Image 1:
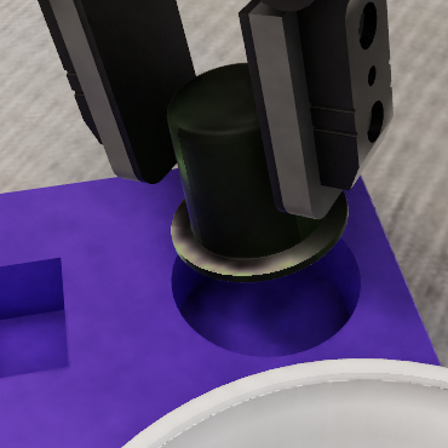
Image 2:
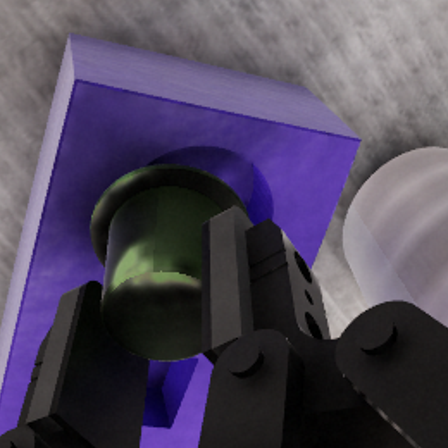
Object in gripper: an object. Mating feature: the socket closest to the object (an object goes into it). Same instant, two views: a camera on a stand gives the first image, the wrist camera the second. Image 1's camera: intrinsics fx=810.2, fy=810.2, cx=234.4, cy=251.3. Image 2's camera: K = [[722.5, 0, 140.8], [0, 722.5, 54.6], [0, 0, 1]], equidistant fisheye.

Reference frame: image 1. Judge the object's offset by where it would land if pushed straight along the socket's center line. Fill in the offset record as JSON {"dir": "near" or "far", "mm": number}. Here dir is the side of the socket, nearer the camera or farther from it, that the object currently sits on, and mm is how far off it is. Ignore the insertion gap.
{"dir": "far", "mm": 7.3}
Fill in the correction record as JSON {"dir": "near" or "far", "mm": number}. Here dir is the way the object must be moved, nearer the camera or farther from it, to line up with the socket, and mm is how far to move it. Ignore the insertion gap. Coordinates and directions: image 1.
{"dir": "near", "mm": 7.3}
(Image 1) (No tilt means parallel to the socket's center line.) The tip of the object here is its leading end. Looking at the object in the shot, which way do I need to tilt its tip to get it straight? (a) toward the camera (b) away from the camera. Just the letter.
b
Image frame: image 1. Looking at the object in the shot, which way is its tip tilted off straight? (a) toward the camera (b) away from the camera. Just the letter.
a
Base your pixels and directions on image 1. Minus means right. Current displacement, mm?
1.5 mm
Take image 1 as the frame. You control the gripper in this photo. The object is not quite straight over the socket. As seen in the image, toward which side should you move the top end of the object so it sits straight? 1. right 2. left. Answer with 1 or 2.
1
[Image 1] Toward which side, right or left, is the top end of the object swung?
left
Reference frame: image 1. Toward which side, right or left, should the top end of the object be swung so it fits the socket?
right
